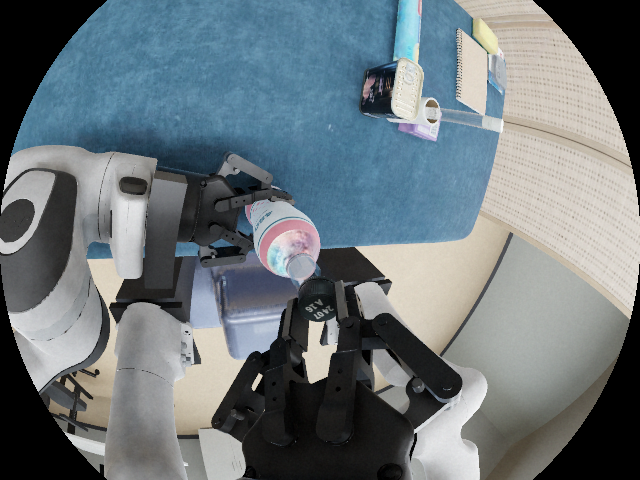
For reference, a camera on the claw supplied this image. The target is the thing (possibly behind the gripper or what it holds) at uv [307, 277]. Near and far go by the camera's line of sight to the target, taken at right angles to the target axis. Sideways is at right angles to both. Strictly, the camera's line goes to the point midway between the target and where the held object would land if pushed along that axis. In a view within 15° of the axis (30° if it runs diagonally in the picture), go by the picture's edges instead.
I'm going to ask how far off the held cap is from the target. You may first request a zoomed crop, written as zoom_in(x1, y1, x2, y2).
zoom_in(270, 230, 370, 330)
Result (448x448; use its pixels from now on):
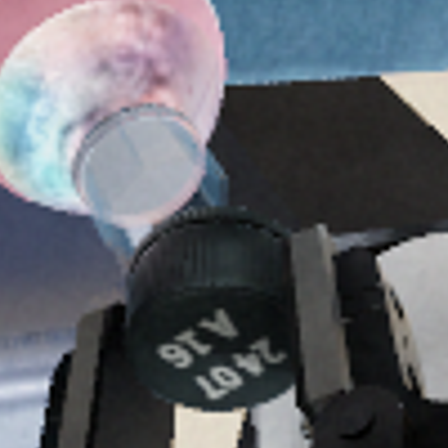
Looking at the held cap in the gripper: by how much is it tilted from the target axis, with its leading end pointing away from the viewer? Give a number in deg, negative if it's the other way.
10
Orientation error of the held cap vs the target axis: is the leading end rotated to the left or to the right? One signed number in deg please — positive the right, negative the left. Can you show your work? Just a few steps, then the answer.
Leading end at (219, 277)
10 mm back along its center line: (219, 317)
If it were straight, that would be at (242, 315)
The difference has a component of 21.0 px to the left
At about 6.12 px/mm, that's 21.0 / 6.12 = 3.4 mm
Its tail end leans asin(3.4 / 10) = 20° that way, so its leading end points to the right
Answer: 20
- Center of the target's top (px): (167, 213)
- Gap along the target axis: 19.4 mm
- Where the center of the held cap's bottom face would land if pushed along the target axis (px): (179, 211)
